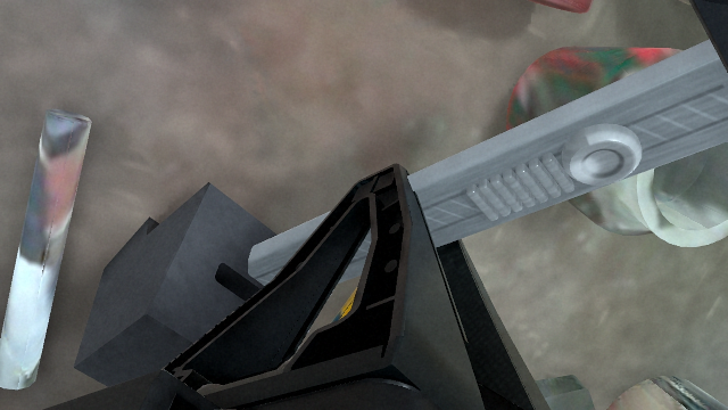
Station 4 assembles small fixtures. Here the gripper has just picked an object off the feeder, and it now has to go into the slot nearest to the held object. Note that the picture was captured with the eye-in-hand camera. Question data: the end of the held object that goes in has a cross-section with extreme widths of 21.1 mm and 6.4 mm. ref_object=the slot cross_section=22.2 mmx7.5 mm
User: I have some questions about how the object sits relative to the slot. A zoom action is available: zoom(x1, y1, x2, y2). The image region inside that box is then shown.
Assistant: zoom(110, 50, 460, 400)
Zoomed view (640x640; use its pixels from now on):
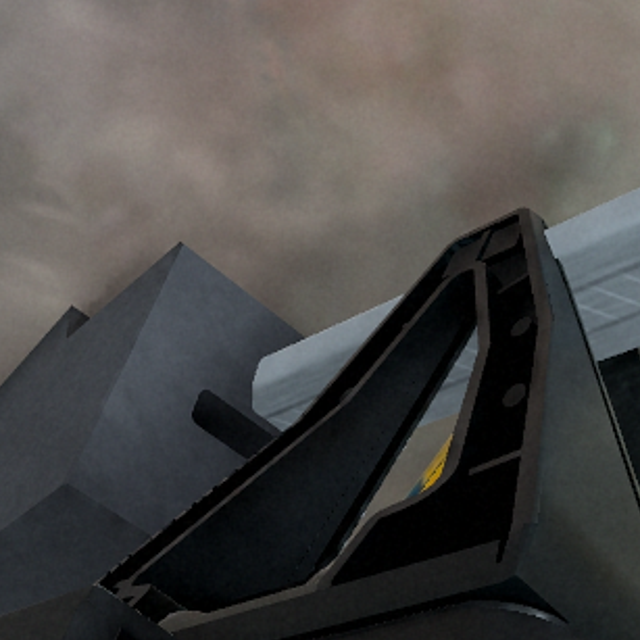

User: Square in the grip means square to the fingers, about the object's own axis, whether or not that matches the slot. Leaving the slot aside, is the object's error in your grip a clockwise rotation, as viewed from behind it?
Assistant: No

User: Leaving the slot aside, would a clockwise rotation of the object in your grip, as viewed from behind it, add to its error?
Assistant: No

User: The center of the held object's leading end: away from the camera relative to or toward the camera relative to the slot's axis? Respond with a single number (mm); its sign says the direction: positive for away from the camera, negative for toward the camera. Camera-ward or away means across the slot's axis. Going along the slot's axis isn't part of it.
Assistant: -0.6

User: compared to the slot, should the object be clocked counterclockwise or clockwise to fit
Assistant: clockwise

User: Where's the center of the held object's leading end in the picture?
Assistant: (282, 416)

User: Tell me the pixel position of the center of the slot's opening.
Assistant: (249, 439)

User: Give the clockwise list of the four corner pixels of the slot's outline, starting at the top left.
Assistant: (202, 385), (305, 458), (295, 493), (189, 419)

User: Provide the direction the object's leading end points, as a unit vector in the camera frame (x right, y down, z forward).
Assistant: [-0.77, 0.34, 0.53]

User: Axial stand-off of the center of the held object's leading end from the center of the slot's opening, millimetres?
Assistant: 9.2 mm

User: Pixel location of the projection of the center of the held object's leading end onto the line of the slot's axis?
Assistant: (285, 416)

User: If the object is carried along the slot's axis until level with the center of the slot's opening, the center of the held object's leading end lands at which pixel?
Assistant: (246, 439)

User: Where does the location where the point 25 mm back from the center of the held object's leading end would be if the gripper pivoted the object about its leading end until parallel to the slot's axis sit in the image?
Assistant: (388, 344)
